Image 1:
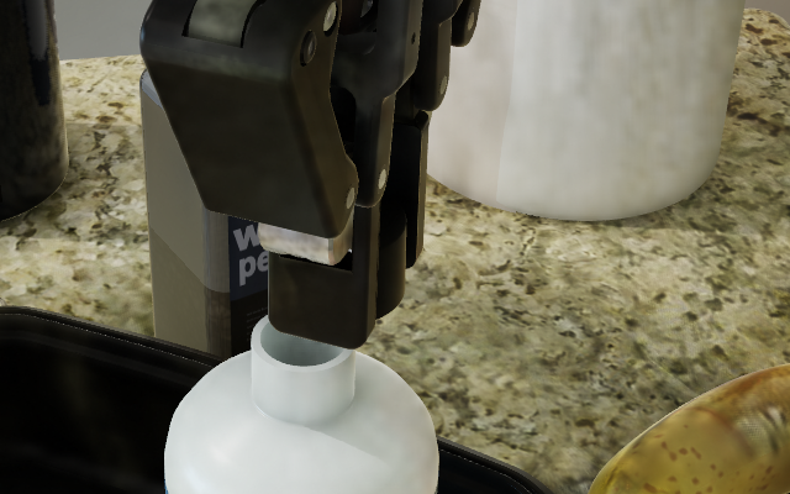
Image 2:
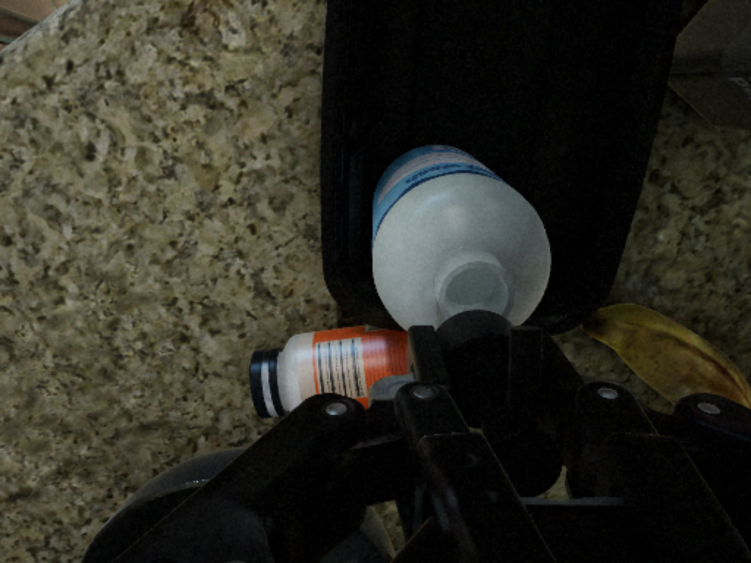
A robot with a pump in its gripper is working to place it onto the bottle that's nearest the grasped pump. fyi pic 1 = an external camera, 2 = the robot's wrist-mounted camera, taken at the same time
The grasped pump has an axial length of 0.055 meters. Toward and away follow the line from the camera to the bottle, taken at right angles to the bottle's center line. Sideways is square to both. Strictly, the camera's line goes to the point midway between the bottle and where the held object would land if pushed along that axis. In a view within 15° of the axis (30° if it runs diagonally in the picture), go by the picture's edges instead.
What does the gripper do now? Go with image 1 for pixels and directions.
Shift the pump 8.5 mm left and 6.5 mm farther from the camera. Then slide it straight on.
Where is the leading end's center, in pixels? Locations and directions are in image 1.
(342, 288)
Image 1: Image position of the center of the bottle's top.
(303, 337)
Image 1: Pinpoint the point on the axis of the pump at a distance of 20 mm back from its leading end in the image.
(342, 213)
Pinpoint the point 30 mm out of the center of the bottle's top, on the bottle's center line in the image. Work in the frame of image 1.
(304, 230)
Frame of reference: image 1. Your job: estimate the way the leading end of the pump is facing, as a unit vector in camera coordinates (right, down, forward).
[-0.02, 0.82, 0.57]
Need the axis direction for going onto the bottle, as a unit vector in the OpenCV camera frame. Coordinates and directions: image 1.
[-0.03, 0.81, 0.58]
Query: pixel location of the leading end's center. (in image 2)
(475, 353)
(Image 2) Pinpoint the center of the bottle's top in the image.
(476, 297)
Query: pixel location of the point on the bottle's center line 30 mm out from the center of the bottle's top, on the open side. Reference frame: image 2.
(495, 336)
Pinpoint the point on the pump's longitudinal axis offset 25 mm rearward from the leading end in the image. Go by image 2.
(492, 395)
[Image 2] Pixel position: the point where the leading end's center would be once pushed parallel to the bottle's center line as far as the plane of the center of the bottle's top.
(465, 327)
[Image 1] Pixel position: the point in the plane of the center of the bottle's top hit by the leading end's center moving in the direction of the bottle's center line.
(340, 356)
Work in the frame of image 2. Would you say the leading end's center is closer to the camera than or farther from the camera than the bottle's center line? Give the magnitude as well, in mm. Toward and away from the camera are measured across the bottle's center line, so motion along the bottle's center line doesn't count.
7.9 mm farther
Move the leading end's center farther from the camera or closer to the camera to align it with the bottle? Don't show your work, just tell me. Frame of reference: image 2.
Closer
